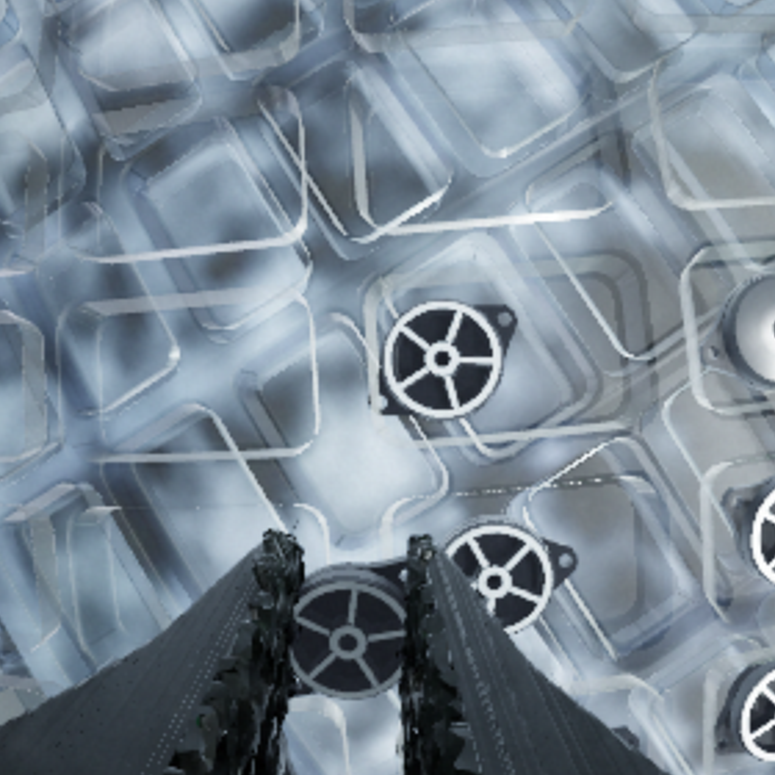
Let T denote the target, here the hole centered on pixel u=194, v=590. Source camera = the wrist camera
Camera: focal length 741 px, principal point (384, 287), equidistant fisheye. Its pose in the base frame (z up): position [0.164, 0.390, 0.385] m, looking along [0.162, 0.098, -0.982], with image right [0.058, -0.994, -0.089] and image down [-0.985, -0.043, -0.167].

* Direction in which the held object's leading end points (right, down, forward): [0.01, 0.08, 1.00]
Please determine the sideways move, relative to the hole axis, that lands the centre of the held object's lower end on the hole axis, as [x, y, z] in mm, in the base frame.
[0.9, 24.9, 0.0]
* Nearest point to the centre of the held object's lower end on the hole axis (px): (183, 597)
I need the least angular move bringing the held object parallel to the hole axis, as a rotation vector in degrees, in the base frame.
[-5, 5, 0]
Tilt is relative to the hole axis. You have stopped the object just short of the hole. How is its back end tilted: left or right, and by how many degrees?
Right, 4.5°
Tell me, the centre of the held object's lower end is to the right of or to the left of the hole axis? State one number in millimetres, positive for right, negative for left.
24.8
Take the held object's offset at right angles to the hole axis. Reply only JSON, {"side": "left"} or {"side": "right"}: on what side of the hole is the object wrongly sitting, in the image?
{"side": "right"}
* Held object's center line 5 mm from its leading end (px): (348, 638)
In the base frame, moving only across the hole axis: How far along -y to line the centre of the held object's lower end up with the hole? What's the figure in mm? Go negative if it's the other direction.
-24.9
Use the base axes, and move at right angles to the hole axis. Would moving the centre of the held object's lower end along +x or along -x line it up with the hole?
+x
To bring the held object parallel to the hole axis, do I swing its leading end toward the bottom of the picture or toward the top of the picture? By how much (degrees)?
Down, 5.3 degrees
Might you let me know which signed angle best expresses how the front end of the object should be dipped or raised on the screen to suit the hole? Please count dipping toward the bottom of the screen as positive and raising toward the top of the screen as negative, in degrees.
+5.3°
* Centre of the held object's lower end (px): (350, 625)
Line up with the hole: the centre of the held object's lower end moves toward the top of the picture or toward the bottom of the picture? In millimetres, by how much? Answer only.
Up, 2.4 mm
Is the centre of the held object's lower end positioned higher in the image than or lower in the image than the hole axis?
Lower
